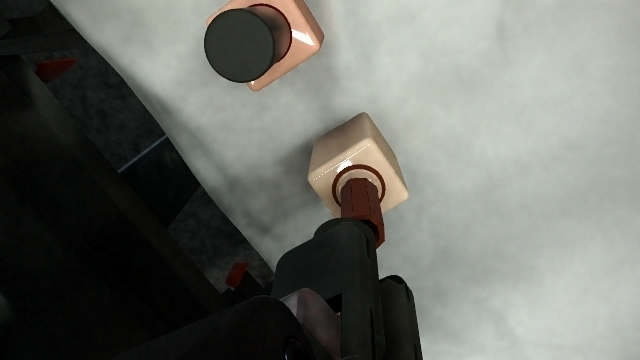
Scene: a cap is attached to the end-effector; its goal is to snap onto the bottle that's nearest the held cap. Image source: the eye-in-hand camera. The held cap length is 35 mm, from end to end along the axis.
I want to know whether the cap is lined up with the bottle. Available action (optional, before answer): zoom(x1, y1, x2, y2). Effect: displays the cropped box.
zoom(260, 160, 420, 320)
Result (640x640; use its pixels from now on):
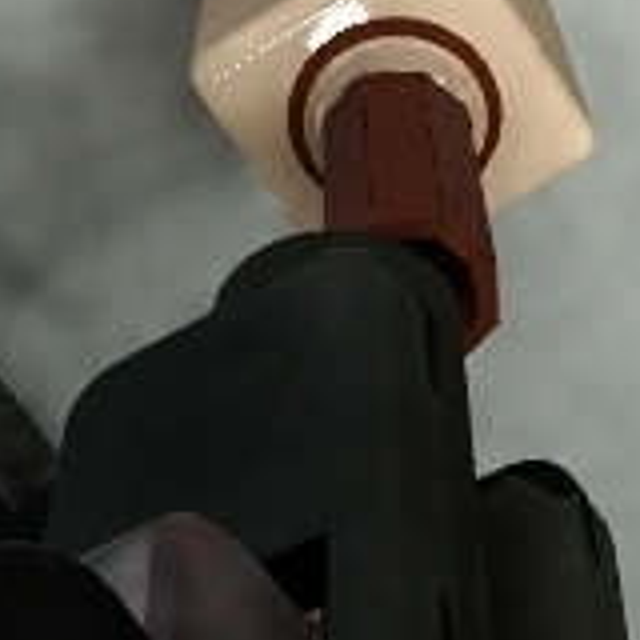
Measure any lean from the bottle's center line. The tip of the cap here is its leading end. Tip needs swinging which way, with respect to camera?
Away from the camera.
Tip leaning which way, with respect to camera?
Toward the camera.
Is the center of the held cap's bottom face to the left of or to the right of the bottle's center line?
Left
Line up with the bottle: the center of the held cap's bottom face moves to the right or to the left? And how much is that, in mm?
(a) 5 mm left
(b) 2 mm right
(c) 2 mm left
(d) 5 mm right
d
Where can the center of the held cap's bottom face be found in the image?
(335, 325)
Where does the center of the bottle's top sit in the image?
(411, 298)
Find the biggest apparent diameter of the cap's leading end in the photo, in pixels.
250
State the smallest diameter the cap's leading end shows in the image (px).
189
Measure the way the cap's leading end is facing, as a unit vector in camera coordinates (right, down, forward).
[0.04, -0.56, 0.83]
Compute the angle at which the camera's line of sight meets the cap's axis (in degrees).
41
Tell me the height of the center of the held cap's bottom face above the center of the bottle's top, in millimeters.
4
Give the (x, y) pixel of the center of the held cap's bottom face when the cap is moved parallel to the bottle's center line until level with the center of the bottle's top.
(335, 298)
